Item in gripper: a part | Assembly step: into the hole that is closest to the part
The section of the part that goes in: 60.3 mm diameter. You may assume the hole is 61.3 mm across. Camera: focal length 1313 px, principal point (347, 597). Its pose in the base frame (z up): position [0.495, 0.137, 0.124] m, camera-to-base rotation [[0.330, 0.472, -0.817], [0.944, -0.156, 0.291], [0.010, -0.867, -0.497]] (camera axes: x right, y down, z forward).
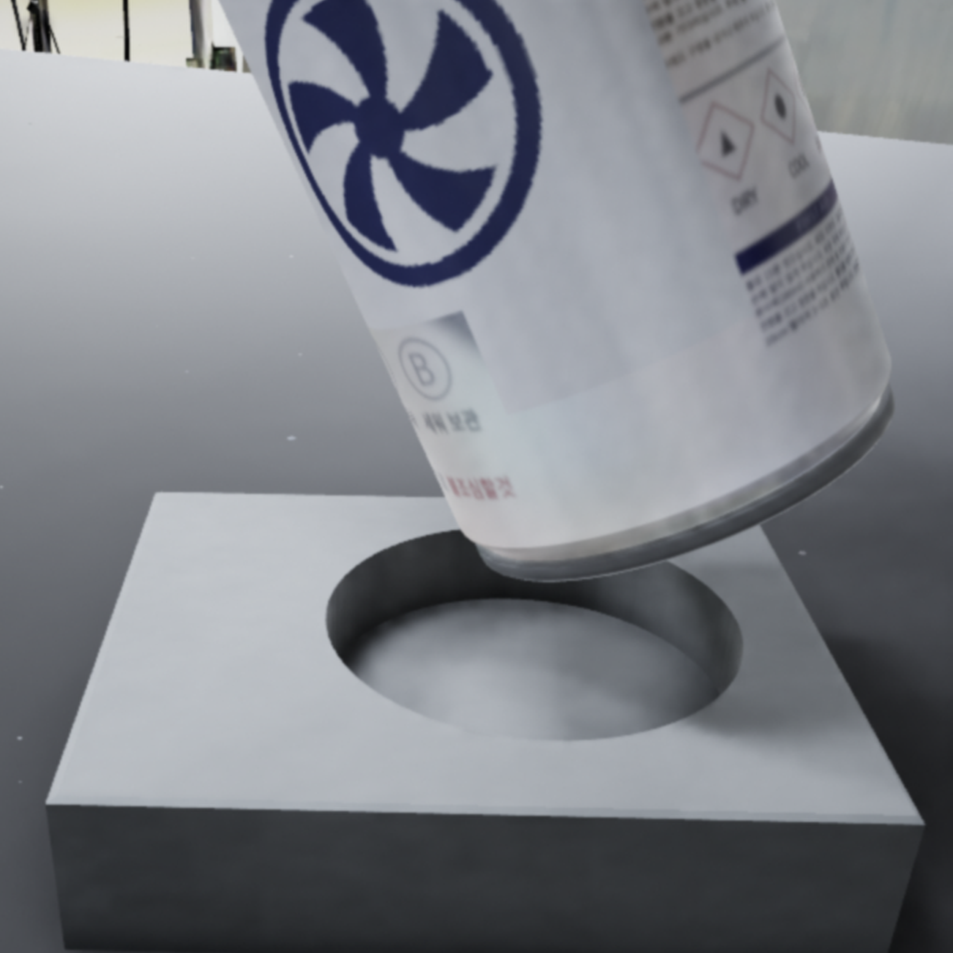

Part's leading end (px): (676, 474)
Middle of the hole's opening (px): (531, 618)
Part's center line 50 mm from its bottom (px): (539, 125)
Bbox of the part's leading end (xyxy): [482, 376, 895, 583]
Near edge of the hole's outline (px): (507, 737)
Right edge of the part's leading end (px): (894, 398)
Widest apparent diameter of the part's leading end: 442 px
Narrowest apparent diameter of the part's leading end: 141 px
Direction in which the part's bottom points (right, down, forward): [0.42, 0.85, 0.31]
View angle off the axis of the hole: 60°
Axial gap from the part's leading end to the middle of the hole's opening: 24.8 mm
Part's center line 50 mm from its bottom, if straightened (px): (733, 90)
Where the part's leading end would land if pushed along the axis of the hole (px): (653, 628)
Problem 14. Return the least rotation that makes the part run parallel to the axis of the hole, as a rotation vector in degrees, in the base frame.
[-21, 17, 0]
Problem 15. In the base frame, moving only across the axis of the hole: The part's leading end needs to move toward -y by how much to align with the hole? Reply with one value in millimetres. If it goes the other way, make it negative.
16.0
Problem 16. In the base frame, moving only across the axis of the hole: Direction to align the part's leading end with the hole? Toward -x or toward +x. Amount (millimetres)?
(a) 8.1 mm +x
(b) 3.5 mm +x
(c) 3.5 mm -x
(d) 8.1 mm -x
d
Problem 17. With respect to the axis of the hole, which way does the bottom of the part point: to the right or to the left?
Right
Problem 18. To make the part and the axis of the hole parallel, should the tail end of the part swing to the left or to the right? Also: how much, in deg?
Right, 27°
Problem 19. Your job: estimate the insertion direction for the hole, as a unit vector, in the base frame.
[0.00, 0.00, -1.00]
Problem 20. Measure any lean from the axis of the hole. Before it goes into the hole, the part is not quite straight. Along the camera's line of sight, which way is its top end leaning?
Away from the camera
